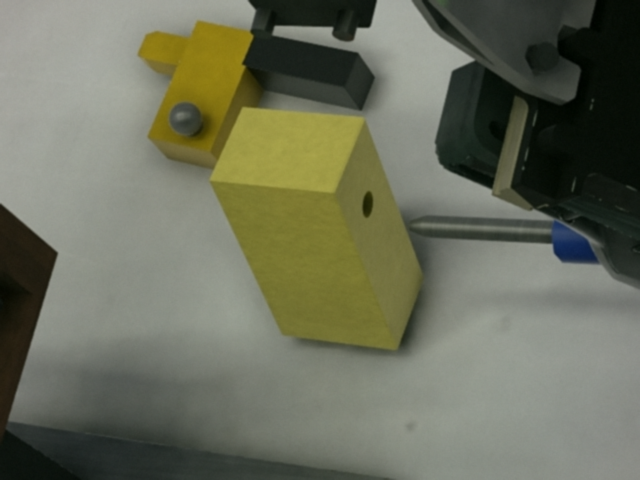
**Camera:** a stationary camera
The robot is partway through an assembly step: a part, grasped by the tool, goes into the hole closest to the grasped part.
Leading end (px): x=410, y=225
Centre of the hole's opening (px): x=367, y=204
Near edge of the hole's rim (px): x=362, y=203
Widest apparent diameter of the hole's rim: 27 px
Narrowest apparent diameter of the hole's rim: 10 px
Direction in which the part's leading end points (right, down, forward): [-0.86, -0.05, 0.50]
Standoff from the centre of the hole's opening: 14 mm
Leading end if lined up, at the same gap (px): x=415, y=209
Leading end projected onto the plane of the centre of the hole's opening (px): x=362, y=220

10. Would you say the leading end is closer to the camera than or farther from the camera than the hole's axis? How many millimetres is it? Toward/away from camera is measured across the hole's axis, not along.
2 mm closer

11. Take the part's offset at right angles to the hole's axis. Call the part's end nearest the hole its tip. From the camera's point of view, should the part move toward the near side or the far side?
Toward the far side.

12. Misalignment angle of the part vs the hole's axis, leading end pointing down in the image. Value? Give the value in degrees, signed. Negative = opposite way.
3

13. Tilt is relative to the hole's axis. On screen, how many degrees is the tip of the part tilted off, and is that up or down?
3°, down

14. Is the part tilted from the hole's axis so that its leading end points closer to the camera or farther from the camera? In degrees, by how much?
6 degrees farther
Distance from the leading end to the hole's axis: 5 mm
